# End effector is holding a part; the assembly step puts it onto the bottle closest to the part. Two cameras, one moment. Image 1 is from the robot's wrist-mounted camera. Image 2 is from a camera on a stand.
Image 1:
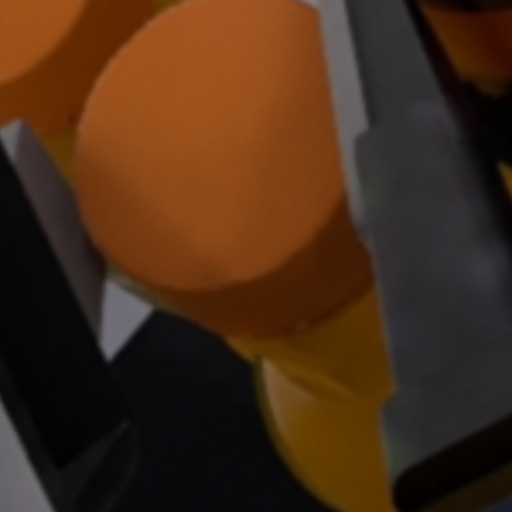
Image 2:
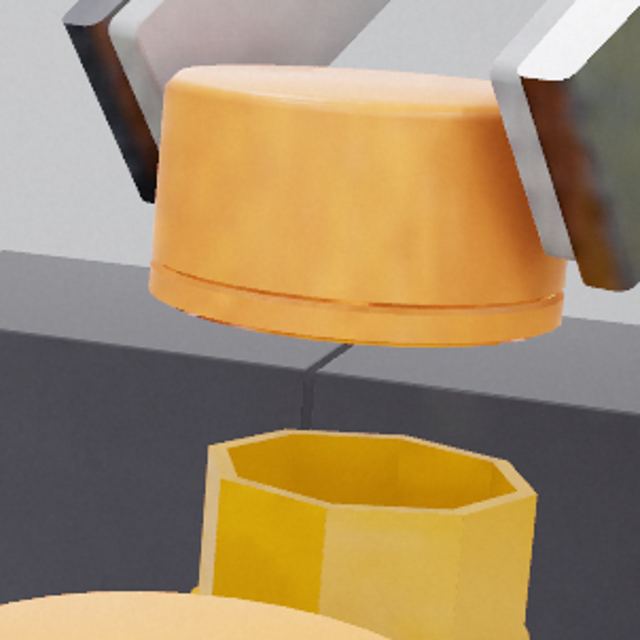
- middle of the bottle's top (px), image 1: (326, 249)
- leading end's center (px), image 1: (278, 186)
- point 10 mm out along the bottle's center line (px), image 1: (295, 224)
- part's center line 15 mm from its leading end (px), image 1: (225, 140)
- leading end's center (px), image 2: (352, 307)
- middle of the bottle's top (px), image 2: (368, 469)
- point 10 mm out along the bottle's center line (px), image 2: (378, 348)
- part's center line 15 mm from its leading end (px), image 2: (368, 118)
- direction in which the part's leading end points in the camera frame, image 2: [-0.06, 0.98, 0.18]
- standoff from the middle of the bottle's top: 13.6 mm
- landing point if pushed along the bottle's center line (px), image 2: (338, 472)
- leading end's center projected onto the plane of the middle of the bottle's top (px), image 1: (321, 223)
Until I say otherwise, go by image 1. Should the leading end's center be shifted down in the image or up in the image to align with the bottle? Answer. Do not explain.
down
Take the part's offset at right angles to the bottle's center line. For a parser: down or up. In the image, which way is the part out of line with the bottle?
up
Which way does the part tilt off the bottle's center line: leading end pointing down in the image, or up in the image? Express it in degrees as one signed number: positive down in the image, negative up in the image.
0
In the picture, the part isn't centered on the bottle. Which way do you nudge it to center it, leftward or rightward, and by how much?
Rightward, 0.7 mm
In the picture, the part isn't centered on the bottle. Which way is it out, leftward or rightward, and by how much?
Leftward, 0.7 mm
